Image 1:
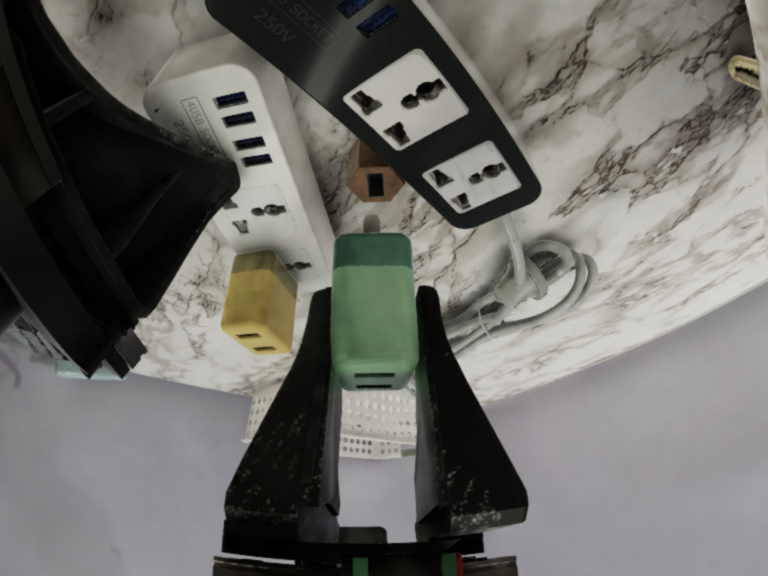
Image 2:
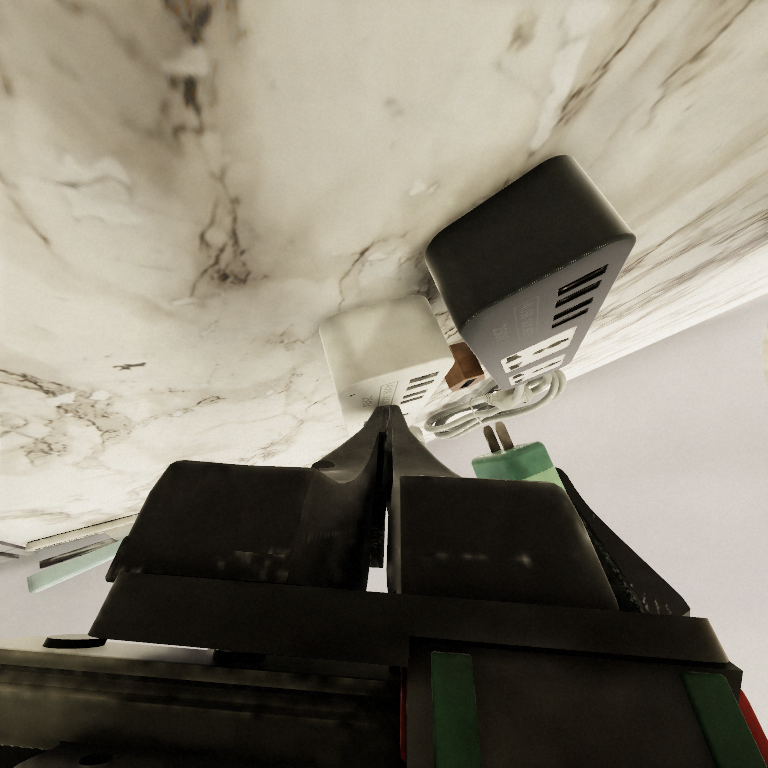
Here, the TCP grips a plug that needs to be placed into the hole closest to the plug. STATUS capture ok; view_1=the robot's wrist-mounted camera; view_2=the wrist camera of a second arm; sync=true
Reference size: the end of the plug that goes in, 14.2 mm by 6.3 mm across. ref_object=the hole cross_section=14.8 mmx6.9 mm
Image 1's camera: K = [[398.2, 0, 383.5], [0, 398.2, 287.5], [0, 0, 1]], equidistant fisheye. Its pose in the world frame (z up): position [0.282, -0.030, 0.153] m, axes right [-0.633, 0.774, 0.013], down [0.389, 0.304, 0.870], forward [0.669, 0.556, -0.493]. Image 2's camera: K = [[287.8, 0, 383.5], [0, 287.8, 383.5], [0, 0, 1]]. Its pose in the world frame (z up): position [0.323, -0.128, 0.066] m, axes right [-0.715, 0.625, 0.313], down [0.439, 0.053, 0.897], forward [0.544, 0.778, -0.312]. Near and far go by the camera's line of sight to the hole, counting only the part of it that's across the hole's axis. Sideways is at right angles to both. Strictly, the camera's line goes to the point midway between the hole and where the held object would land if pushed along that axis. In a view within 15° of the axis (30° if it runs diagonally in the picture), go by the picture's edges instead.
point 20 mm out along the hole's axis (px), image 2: x=480, y=412
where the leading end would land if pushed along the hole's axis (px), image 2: x=471, y=379

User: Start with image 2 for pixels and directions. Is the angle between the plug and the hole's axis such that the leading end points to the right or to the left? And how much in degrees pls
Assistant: right, 1.4 deg
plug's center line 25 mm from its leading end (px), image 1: x=372, y=281
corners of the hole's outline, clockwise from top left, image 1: x=366, y=174, x=382, y=173, x=383, y=196, x=369, y=196
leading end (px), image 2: x=491, y=423
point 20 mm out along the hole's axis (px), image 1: x=375, y=218
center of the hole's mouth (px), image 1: x=375, y=185

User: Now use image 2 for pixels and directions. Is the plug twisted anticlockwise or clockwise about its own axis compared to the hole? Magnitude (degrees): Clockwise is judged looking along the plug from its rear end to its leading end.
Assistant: clockwise, 4.3 deg

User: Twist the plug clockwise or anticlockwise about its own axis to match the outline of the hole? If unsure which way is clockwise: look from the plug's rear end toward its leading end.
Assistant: anticlockwise

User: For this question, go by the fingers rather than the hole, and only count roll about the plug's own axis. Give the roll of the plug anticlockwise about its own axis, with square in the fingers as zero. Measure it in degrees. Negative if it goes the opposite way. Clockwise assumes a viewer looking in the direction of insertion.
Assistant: -1.3
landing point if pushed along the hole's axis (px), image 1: x=371, y=172
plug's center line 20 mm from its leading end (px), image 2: x=505, y=457
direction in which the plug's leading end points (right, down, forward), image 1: [-0.03, -0.90, 0.43]

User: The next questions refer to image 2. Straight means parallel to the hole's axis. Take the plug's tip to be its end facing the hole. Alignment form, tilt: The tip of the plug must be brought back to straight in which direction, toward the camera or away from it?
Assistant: The tip must be brought back 3.9° away from the camera.

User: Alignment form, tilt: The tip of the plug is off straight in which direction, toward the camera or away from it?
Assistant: The tip is off straight by 3.9° toward the camera.

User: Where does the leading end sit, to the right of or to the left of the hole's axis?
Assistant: right

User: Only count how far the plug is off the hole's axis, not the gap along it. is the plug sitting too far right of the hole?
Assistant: yes
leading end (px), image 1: x=371, y=224

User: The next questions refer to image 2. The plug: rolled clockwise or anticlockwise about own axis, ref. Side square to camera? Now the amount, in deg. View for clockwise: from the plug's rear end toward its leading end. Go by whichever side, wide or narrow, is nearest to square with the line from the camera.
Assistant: clockwise, 34.2 deg

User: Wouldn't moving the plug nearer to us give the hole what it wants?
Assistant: No

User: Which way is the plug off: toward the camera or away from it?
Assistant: Toward the camera, 7.7 mm.
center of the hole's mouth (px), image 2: x=467, y=383

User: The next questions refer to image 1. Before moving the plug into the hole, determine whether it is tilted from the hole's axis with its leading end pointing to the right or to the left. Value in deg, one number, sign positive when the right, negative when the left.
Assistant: -1.0

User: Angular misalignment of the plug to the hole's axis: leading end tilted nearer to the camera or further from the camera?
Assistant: nearer

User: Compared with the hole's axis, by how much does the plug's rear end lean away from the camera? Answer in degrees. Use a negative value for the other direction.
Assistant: +4.1
